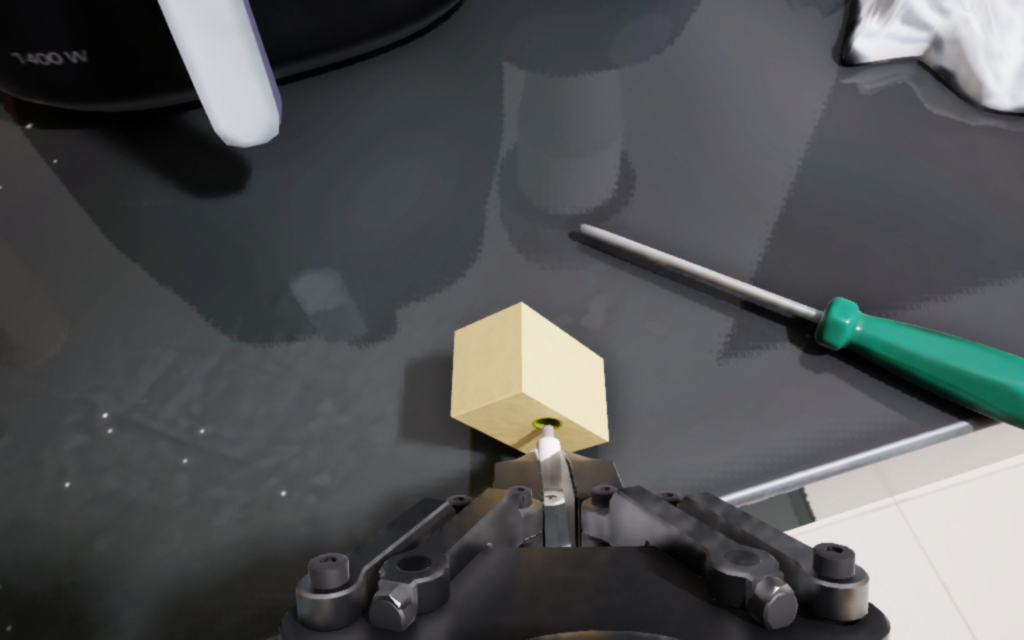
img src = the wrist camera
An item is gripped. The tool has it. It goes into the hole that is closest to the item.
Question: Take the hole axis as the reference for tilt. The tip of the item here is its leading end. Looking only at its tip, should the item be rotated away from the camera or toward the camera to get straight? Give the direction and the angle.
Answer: Toward the camera, 3°
